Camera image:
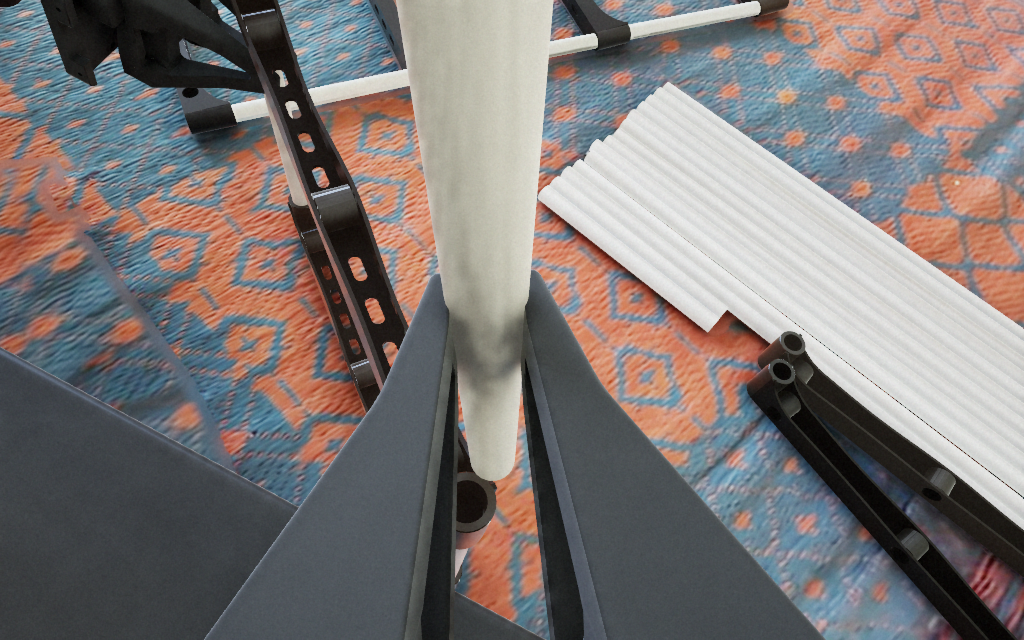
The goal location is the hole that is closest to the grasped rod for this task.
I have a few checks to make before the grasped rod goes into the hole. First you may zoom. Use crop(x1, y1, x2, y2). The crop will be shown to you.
crop(390, 380, 580, 570)
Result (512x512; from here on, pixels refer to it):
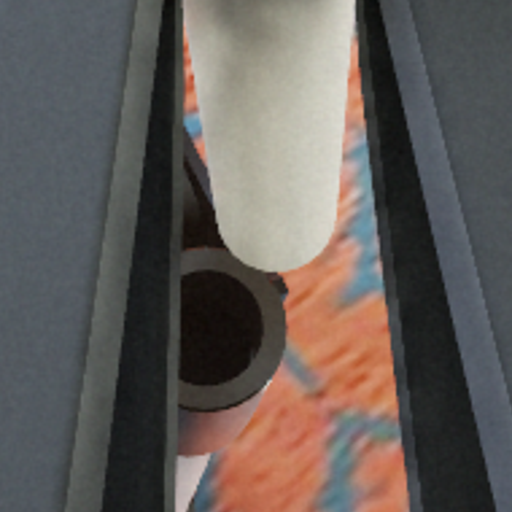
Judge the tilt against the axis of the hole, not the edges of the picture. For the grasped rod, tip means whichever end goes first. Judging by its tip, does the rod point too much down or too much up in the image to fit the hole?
up
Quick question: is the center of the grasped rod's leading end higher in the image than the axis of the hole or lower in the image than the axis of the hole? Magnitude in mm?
Higher, 8.5 mm
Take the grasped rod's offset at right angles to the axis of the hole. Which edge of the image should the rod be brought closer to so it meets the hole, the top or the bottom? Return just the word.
bottom
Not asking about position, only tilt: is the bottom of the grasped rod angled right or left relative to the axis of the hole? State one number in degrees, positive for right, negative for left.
6.0
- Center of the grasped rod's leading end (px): (276, 211)
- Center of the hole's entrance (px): (206, 327)
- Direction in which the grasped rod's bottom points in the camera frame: [-0.02, 0.45, 0.89]
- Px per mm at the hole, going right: 8.4
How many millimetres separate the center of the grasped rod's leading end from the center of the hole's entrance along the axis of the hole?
Hard to tell when looking along the axis: roughly 0 to 23 mm. A side view would help.
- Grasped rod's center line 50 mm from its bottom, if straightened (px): (331, 47)
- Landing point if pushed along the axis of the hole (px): (260, 258)
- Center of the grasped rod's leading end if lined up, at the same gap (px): (217, 286)
